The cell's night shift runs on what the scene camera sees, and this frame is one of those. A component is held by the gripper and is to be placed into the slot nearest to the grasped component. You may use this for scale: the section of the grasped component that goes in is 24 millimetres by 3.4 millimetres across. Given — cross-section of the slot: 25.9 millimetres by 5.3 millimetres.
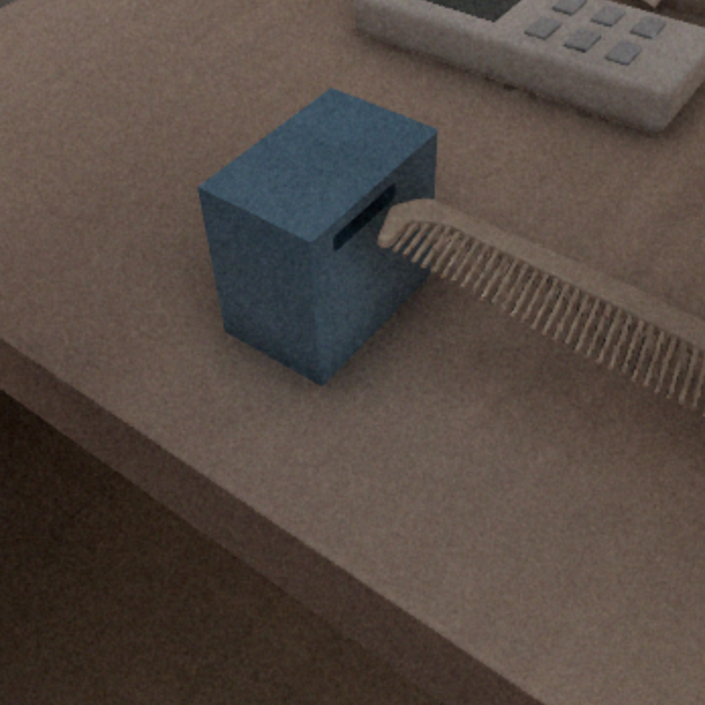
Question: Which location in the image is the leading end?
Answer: [389, 211]
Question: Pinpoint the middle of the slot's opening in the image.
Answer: [365, 216]
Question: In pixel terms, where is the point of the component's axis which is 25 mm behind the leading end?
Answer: [479, 257]
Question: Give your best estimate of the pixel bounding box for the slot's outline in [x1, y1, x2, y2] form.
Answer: [332, 181, 395, 253]
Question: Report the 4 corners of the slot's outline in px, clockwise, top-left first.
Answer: [332, 237], [395, 181], [395, 197], [333, 253]
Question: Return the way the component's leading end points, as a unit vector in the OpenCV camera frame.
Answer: [-0.82, -0.46, 0.33]
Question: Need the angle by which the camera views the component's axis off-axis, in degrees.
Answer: 69
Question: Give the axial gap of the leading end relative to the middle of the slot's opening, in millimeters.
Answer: 5.8
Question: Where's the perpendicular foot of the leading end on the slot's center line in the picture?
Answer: [384, 225]
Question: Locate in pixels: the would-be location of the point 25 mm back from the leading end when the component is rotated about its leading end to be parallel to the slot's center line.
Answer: [479, 251]
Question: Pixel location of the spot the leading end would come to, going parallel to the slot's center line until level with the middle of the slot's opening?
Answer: [370, 202]
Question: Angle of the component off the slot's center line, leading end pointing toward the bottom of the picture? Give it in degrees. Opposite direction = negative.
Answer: -3
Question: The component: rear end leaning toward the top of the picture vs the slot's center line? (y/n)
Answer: No
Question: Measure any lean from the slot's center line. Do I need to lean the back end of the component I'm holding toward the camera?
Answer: Yes.
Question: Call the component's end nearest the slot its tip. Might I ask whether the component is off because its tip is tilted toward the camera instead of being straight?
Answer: Yes
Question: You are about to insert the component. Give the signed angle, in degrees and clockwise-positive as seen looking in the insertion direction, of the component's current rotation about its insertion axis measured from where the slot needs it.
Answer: +9°
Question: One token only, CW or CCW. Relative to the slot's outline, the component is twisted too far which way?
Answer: CW
